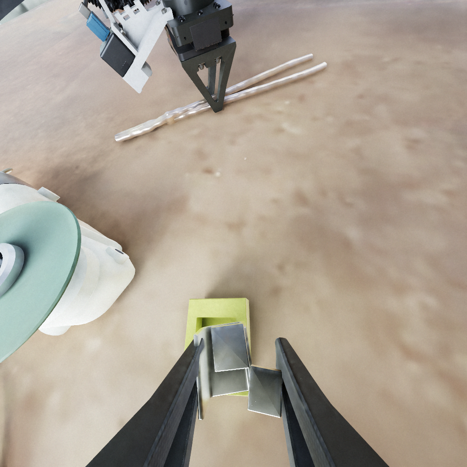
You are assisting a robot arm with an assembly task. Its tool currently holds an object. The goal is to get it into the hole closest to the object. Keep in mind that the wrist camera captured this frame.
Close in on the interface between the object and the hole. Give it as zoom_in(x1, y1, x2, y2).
zoom_in(170, 310, 300, 440)
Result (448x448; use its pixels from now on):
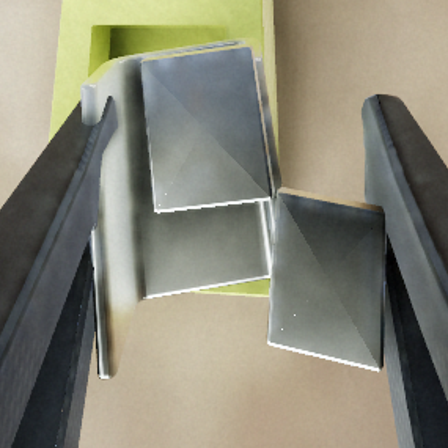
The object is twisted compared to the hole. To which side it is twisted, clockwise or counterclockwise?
Counterclockwise
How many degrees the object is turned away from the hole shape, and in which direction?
8° counterclockwise
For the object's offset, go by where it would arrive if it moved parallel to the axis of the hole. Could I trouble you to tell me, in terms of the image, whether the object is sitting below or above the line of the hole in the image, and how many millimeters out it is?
Below, 2.0 mm
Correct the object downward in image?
No
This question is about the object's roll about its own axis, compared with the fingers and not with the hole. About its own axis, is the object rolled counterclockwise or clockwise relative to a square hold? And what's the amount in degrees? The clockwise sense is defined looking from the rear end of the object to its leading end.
9° counterclockwise
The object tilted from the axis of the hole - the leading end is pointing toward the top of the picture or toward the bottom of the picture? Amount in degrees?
6° up
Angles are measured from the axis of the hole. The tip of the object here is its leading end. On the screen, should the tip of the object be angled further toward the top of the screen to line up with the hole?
No
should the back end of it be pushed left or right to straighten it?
left
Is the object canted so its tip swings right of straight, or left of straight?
Left
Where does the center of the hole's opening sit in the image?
(154, 124)
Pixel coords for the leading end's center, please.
(195, 156)
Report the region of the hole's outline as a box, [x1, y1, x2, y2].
[75, 24, 227, 241]
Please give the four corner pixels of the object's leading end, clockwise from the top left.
(111, 57), (252, 35), (287, 267), (130, 293)
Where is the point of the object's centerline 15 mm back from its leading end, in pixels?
(187, 198)
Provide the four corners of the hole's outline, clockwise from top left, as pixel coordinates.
(91, 24), (225, 24), (227, 241), (75, 234)
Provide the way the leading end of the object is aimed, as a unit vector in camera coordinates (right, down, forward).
[0.03, 0.32, 0.95]
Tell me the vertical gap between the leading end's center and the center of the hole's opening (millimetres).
13.1
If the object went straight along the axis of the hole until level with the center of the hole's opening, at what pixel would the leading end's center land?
(208, 139)
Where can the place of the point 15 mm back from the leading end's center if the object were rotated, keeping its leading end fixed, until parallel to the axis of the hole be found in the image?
(174, 184)
